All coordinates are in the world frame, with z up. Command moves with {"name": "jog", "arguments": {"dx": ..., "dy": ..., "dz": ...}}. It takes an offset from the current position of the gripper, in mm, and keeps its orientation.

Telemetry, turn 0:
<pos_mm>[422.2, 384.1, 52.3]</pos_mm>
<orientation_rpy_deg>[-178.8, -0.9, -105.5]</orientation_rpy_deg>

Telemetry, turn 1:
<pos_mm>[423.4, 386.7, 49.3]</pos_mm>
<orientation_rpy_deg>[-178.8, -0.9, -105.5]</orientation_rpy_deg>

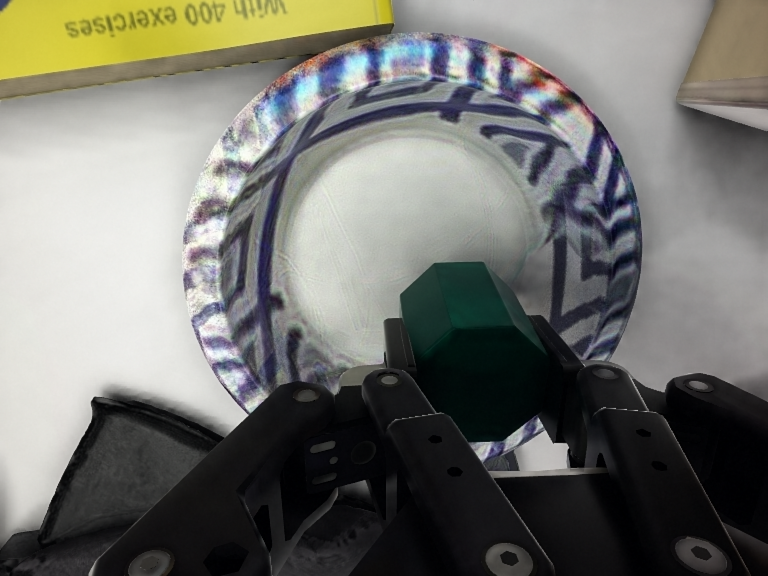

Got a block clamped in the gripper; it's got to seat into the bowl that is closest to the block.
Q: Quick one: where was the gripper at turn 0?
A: [422.2, 384.1, 52.3]
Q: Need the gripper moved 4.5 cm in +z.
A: {"name": "jog", "arguments": {"dx": 0.0, "dy": 0.0, "dz": 45.0}}
